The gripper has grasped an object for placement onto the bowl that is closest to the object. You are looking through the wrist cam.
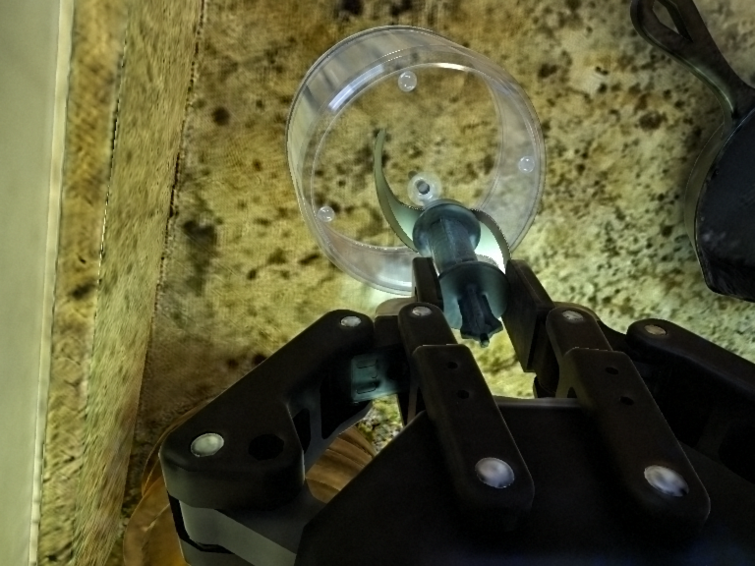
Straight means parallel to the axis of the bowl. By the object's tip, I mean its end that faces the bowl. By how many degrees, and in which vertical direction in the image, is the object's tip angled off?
7° up

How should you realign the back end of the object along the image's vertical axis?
Tilt it up

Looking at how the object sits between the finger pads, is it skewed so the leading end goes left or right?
left

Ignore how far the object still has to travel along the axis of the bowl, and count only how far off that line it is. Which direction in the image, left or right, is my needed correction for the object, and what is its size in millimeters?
Left, 5.9 mm

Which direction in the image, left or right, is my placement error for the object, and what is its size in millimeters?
Right, 5.9 mm

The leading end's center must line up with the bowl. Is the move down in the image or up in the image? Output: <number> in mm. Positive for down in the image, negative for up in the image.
-14.5

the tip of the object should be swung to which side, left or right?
left
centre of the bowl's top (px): (428, 189)
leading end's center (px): (443, 225)
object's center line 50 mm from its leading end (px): (464, 288)
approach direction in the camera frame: [-0.09, -0.43, 0.90]
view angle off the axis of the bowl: 18 degrees
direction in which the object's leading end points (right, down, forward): [-0.03, -0.54, 0.84]
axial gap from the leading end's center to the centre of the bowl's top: 6.1 mm
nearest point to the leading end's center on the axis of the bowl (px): (431, 193)
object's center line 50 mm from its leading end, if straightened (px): (473, 272)
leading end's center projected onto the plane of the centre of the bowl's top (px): (440, 220)
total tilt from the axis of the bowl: 8 degrees
